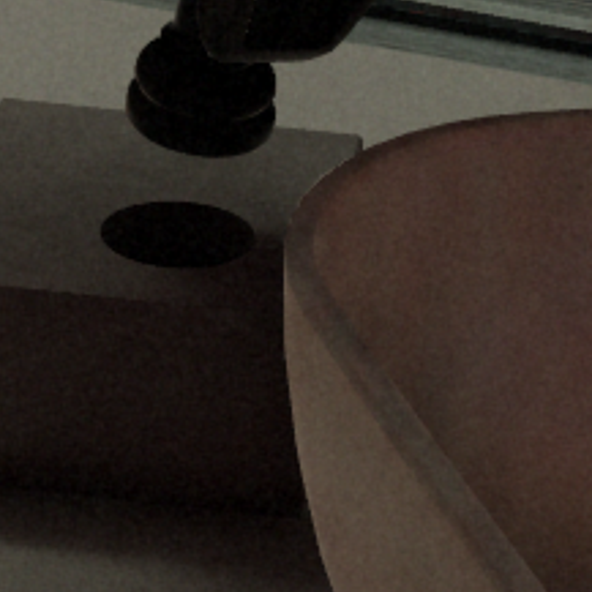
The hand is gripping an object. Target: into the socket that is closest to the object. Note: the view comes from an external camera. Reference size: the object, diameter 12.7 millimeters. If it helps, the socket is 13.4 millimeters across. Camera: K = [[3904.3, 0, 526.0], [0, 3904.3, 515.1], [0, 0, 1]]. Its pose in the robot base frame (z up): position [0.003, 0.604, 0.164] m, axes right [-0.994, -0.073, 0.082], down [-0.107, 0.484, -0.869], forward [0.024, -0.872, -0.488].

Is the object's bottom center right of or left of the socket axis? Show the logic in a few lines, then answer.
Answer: Bottom at [198, 122], socket at [178, 234]
Gap along the axis ≈ 9.9 mm
Pushed straight in, it lands at [193, 227]
Its miss has a component of 15.6 px right
Scale that way ≈ 11.67 px/mm
Offset = 15.6 / 11.67 = 1.3 mm
Final answer: Right
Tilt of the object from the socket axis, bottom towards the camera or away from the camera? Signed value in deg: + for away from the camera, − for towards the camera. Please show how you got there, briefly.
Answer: Bottom at [198, 122]
10 mm back along its center line: [215, 18]
If it were straight, that would be at [203, 12]
The difference has a component of 4.3 px towards the camera
At about 4.57 px/mm, that's 4.3 / 4.57 = 0.9 mm
Its upper end leans asin(0.9 / 10) = 5° that way, so its bottom points away from the camera
Final answer: 5
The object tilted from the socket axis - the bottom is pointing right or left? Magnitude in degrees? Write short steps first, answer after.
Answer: Bottom at [198, 122]
10 mm back along its center line: [215, 18]
If it were straight, that would be at [203, 12]
The difference has a component of 11.9 px right
At about 11.99 px/mm, that's 11.9 / 11.99 = 1.0 mm
Its upper end leans asin(1.0 / 10) = 6° that way, so its bottom points left
Final answer: 6° left
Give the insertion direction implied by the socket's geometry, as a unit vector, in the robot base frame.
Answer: [0.00, 0.00, -1.00]
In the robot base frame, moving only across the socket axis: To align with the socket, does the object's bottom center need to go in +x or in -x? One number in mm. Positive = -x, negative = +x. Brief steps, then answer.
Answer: Move right ≈ -1.3 mm, along [-0.99, -0.13, 0.00]
Move away from the camera ≈ -1.5 mm, along [0.13, -0.99, 0.00]
x: -1.3 × -0.99 + -1.5 × 0.13 = 1.1 mm
Final answer: -1.1
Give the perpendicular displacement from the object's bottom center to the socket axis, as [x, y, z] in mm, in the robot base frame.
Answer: [1.1, 1.7, 0.0]
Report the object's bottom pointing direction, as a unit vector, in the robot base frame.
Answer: [0.11, -0.08, -0.99]
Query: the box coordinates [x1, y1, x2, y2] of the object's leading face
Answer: [124, 85, 272, 160]
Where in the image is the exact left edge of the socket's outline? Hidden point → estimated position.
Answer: [99, 230]
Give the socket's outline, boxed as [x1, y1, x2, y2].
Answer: [99, 201, 255, 268]
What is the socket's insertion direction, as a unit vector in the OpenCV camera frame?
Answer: [-0.08, 0.87, 0.49]
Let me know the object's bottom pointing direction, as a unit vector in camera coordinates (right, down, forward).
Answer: [-0.19, 0.81, 0.56]
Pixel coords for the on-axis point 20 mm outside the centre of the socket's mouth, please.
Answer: [187, 17]
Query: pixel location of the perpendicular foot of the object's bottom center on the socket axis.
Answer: [182, 128]
